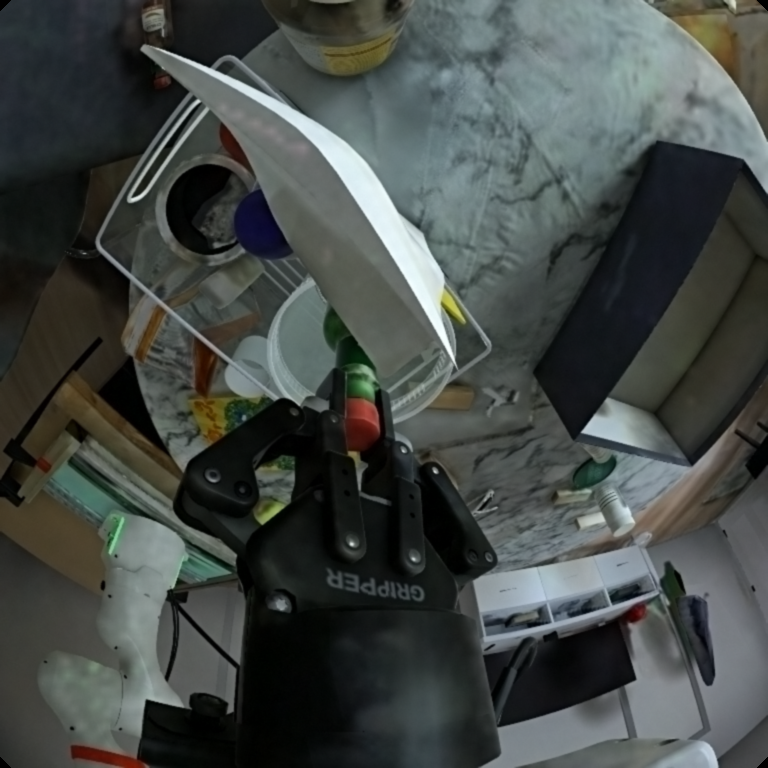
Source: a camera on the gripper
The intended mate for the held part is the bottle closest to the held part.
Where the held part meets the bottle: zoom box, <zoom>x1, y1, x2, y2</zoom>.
<zoom>320, 360, 420, 460</zoom>
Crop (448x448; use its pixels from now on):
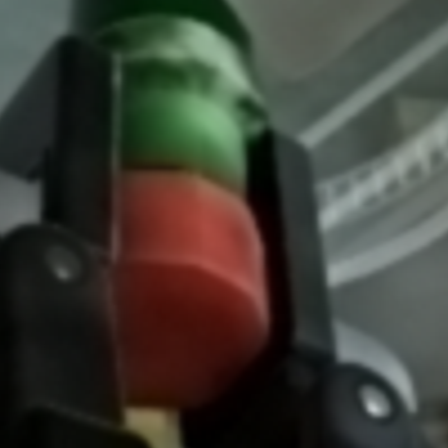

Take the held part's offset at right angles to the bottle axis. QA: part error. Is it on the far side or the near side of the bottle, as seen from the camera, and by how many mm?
Near side, 2 mm

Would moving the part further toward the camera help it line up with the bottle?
No
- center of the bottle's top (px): [157, 233]
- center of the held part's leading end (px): [154, 247]
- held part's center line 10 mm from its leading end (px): [155, 310]
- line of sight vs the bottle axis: 41.8 deg
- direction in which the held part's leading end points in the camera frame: [-0.07, -0.61, 0.79]

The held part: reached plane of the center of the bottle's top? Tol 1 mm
no
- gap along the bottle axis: 4 mm
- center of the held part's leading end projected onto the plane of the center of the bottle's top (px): [154, 222]
